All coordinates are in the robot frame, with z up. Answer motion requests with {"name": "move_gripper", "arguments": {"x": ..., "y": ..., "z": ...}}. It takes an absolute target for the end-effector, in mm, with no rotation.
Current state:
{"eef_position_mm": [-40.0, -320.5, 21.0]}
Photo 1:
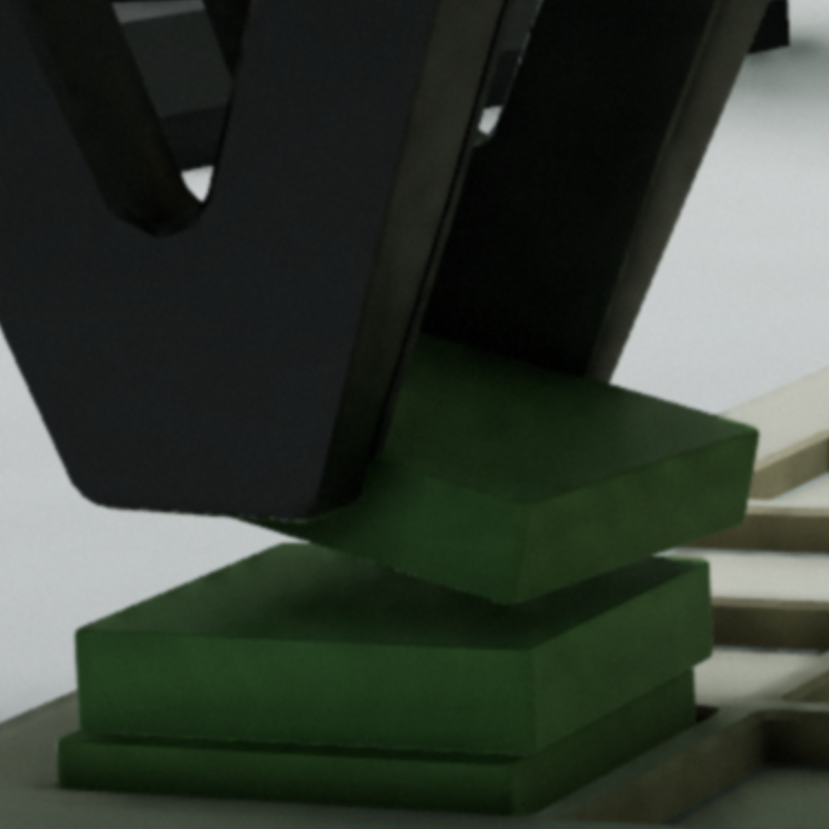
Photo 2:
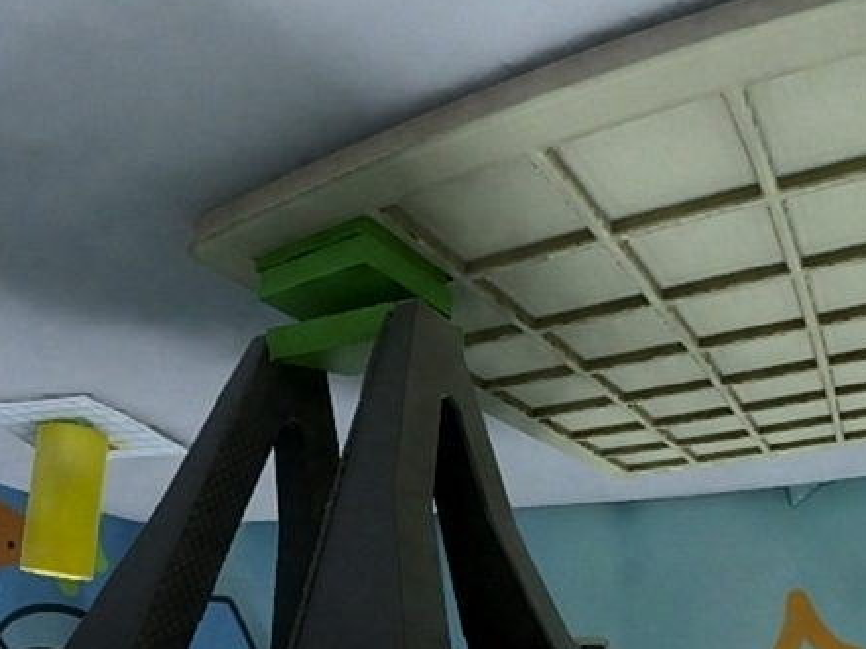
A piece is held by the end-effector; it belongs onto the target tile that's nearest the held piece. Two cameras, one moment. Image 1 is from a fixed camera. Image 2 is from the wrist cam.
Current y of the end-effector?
-320.5
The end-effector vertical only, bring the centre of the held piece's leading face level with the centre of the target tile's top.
{"name": "move_gripper", "arguments": {"x": -40.0, "y": -320.5, "z": 16.7}}
